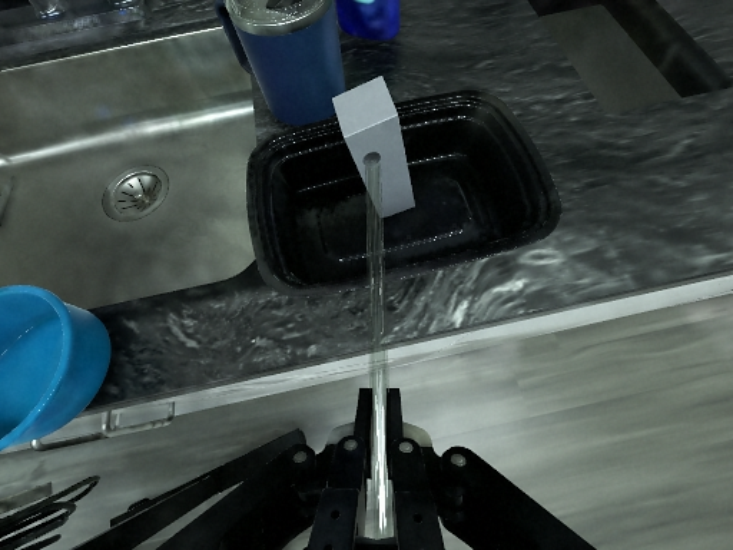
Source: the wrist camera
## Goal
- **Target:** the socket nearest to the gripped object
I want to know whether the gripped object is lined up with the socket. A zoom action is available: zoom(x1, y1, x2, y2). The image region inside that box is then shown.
zoom(270, 100, 420, 250)
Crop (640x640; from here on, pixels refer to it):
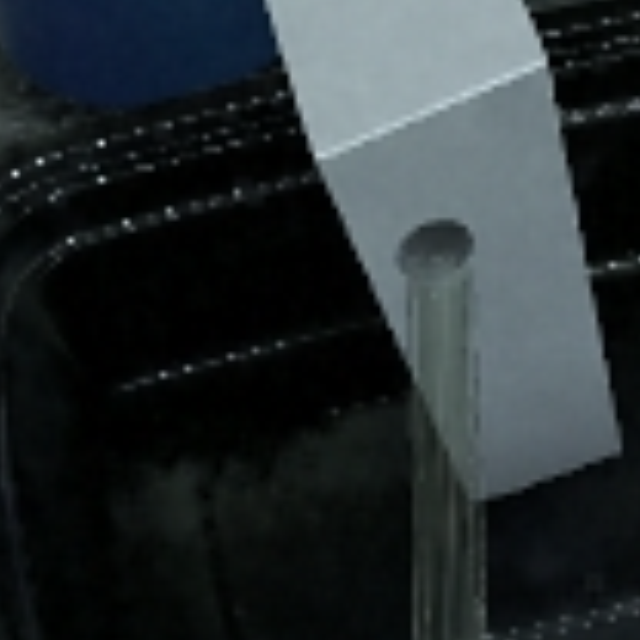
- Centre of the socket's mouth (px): x=434, y=251
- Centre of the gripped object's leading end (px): x=440, y=273
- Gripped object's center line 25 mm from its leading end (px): x=444, y=412
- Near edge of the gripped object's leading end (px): x=433, y=252
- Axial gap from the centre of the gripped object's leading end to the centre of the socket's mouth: 3.8 mm
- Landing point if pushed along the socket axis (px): x=434, y=255
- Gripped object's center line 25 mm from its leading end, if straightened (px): x=483, y=400
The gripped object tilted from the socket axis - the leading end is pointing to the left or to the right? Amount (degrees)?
14 degrees right
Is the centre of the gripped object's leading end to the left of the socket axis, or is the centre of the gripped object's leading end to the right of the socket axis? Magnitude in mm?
0.2 mm left
